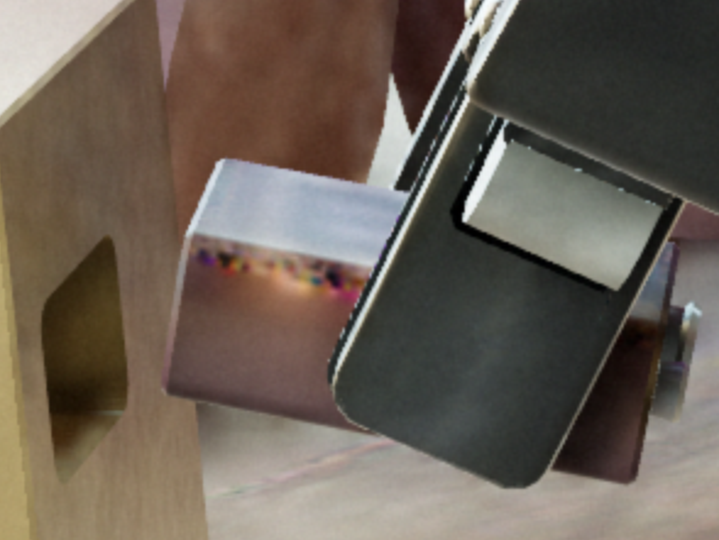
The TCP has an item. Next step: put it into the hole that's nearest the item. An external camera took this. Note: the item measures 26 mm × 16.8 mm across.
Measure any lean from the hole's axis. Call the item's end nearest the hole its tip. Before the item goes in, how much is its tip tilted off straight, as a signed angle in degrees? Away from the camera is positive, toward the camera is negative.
-10°
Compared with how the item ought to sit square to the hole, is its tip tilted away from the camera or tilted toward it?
Toward it
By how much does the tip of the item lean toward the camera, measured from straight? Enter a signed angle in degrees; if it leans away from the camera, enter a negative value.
10°
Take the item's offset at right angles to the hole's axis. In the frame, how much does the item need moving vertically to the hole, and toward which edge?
8 mm, toward the bottom edge
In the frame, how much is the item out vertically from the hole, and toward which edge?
8 mm, toward the top edge
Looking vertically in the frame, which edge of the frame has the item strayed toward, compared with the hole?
The top edge
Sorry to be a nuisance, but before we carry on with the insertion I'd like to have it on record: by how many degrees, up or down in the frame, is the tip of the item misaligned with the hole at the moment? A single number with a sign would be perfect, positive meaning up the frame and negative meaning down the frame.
+12°
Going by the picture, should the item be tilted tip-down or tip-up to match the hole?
tip-down
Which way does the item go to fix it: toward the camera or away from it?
Toward the camera, 4 mm.
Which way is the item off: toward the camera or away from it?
Away from the camera, 4 mm.
